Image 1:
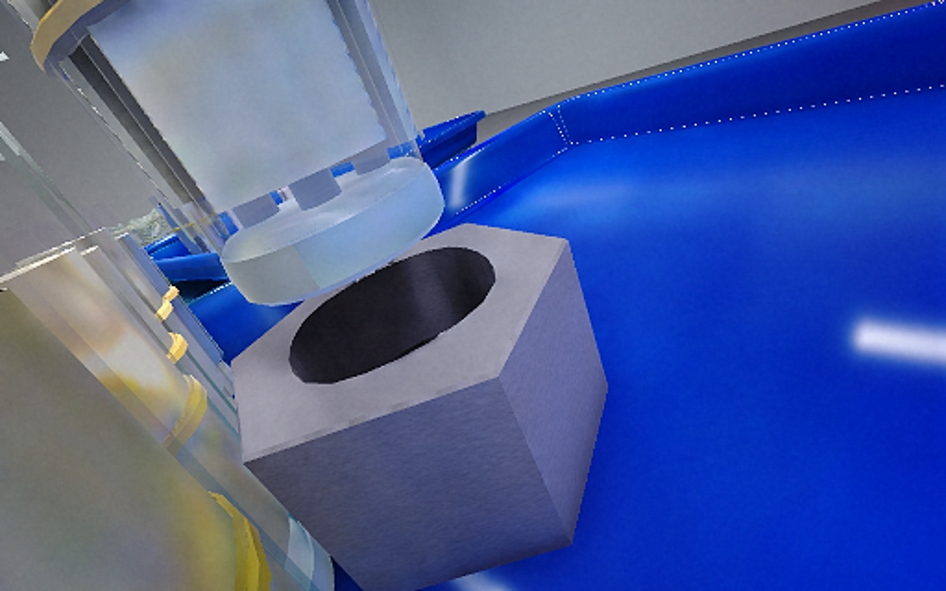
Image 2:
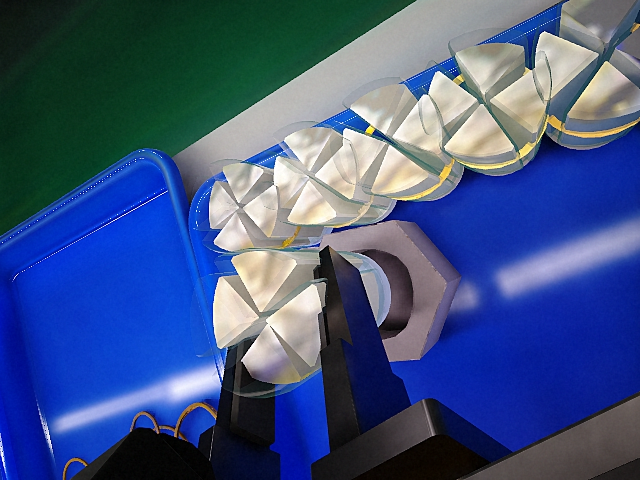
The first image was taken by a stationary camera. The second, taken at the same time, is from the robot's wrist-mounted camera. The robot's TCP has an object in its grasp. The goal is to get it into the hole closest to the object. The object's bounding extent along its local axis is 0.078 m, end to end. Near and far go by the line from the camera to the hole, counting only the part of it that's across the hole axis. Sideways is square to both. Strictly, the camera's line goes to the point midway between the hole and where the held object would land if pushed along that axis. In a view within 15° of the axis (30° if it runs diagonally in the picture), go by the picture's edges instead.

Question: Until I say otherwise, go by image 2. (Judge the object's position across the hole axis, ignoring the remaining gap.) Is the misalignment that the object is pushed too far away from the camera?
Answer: Yes
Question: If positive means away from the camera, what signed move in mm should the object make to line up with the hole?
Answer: -2.1 mm
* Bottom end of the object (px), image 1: (350, 248)
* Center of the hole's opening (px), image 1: (390, 302)
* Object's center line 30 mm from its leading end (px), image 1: (246, 62)
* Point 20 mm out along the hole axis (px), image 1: (339, 208)
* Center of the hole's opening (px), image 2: (368, 294)
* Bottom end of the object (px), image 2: (351, 294)
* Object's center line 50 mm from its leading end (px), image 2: (294, 309)
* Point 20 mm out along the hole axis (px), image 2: (352, 299)
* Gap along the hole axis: 13.7 mm
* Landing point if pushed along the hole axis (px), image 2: (362, 290)
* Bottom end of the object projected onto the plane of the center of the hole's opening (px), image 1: (385, 311)
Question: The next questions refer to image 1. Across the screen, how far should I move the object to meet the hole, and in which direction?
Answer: 1.6 mm to the right
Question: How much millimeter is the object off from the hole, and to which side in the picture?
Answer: 1.6 mm to the left
